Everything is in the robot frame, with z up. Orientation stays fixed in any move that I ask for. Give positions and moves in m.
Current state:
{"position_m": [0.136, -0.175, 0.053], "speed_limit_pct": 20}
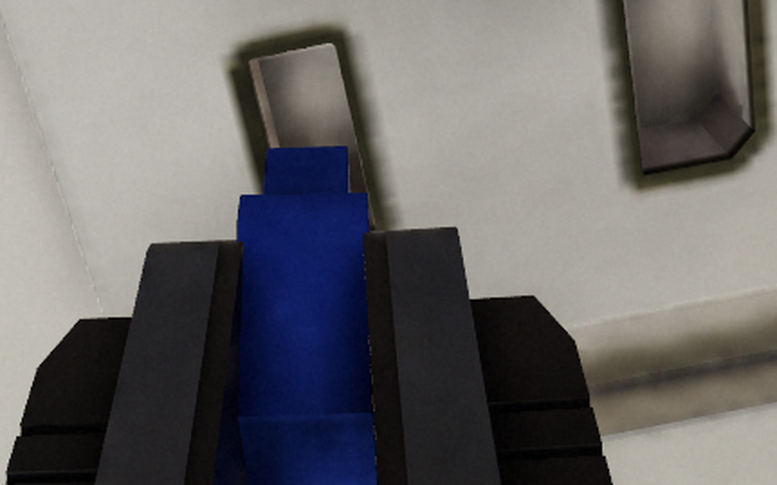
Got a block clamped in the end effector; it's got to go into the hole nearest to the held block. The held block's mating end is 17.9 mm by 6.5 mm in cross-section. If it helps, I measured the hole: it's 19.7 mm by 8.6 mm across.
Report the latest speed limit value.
20%
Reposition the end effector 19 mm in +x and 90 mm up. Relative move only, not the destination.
[0.019, 0.000, 0.090]
